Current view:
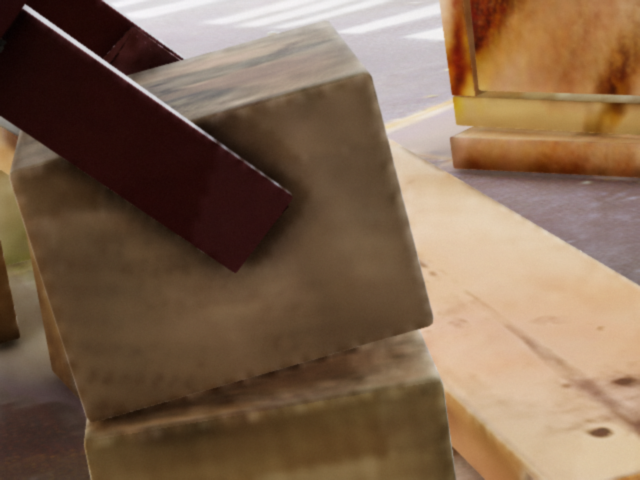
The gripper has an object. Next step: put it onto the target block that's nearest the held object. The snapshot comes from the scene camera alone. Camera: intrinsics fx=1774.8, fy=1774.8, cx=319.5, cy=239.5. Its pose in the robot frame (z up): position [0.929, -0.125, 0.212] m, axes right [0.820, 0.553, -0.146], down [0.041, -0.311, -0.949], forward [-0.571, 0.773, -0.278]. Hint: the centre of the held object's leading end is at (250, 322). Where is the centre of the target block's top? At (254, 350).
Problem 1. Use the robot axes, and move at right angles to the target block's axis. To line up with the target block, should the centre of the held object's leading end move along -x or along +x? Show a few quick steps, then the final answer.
Move right ≈ -0.1 mm, along [0.77, 0.63, 0.00]
Move to the far side ≈ -6.5 mm, along [-0.63, 0.77, 0.00]
x: -0.1 × 0.77 + -6.5 × -0.63 = 4.0 mm
So: +x
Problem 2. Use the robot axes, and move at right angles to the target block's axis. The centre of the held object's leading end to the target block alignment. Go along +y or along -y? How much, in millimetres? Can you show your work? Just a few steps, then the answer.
Move right ≈ -0.1 mm, along [0.77, 0.63, 0.00]
Move to the far side ≈ -6.5 mm, along [-0.63, 0.77, 0.00]
y: -0.1 × 0.63 + -6.5 × 0.77 = -5.1 mm
So: 5.1 mm -y
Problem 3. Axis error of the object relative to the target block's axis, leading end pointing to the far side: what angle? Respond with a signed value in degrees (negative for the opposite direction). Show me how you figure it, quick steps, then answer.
If it were straight, the object would be seen about 72° from end-on
It's seen about 71° from end-on
Its upper end leans 72 - 71 = 1° to the near side, so its leading end points to the far side
So: 1
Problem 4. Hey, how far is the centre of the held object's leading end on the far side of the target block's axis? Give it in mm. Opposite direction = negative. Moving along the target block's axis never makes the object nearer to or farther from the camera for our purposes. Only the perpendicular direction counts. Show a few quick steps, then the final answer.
Leading end at (250, 322), target block at (254, 350)
Gap along the axis ≈ 5.4 mm
Pushed straight on, it lands at (253, 342)
Its miss has a component of 8.2 px to the far side
Scale that way ≈ 1.27 px/mm
Offset = 8.2 / 1.27 = 6.5 mm
So: 6.5
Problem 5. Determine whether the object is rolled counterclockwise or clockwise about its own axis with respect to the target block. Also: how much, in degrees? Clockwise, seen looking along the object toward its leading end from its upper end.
1° counterclockwise
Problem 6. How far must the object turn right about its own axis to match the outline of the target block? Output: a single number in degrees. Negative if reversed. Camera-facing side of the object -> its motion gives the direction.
-1
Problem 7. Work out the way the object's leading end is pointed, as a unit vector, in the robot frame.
[0.08, 0.07, -0.99]
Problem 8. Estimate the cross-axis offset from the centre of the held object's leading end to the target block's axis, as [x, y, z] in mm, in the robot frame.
[4.0, -5.1, 0.0]
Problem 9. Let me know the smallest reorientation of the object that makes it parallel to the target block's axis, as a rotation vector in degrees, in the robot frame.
[-4, 5, 0]
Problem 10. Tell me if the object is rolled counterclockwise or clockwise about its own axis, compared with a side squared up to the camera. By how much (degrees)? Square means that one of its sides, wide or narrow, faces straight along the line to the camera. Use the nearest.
1° clockwise
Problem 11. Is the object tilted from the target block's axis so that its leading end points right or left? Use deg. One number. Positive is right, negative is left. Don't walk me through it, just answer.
6
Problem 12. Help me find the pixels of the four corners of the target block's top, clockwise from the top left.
(94, 326), (397, 275), (443, 378), (82, 440)
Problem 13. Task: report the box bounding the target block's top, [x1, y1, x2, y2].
[82, 275, 443, 440]
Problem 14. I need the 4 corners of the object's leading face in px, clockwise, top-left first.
(92, 319), (386, 236), (436, 326), (88, 426)
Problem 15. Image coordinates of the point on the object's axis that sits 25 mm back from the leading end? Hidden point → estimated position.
(224, 233)
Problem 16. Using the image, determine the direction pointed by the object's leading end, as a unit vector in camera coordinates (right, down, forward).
[0.25, 0.92, 0.29]
